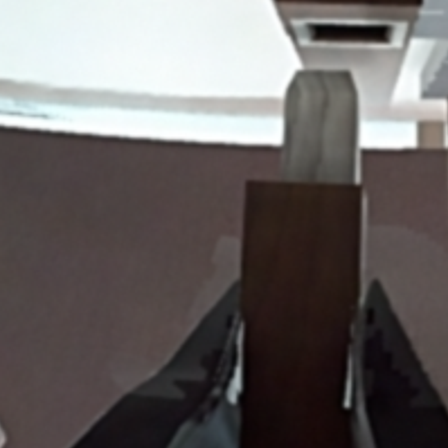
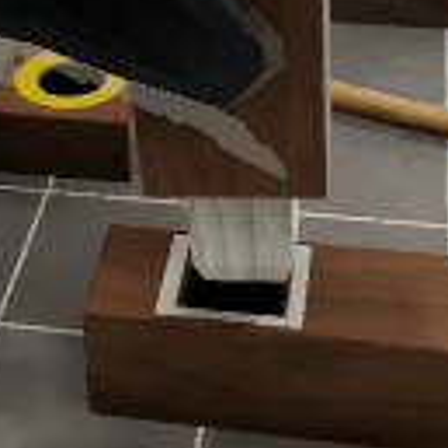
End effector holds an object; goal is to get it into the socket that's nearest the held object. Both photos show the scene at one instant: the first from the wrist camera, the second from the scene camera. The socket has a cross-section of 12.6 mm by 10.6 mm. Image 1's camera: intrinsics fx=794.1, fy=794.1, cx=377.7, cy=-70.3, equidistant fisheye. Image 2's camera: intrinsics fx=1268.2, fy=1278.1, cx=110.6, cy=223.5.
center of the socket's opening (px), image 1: (350, 34)
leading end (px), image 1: (325, 77)
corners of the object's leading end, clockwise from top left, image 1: (291, 68), (354, 69), (356, 86), (299, 85)
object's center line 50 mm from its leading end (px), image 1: (314, 429)
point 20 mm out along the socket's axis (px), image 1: (346, 175)
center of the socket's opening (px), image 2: (235, 279)
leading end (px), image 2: (248, 260)
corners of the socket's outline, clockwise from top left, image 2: (189, 246), (292, 255), (283, 314), (176, 303)
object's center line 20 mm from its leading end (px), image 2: (238, 122)
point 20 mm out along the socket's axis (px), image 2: (238, 148)
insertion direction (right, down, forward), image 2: [0.04, 0.79, 0.62]
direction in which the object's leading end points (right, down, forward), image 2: [0.12, 0.79, 0.61]
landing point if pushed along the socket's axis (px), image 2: (246, 298)
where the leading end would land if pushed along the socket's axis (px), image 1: (326, 36)
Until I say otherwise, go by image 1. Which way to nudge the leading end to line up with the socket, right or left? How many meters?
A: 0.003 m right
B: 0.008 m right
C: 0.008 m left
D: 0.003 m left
A
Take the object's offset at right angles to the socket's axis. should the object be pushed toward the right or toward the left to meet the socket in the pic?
toward the right
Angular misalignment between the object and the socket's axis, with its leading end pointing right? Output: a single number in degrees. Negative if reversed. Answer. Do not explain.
1
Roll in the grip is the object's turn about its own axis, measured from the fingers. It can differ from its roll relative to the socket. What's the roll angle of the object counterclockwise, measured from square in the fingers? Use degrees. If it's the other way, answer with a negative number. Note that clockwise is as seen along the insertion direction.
0
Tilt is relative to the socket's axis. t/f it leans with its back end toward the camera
true
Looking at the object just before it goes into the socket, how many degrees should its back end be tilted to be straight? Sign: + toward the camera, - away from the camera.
-4°
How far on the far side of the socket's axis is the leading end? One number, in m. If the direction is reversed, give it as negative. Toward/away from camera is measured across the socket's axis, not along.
0.002
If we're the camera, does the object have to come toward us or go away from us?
toward us
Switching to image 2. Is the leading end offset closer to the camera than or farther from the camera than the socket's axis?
closer
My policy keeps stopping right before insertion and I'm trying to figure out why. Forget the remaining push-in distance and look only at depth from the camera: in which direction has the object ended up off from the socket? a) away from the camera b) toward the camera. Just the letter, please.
b
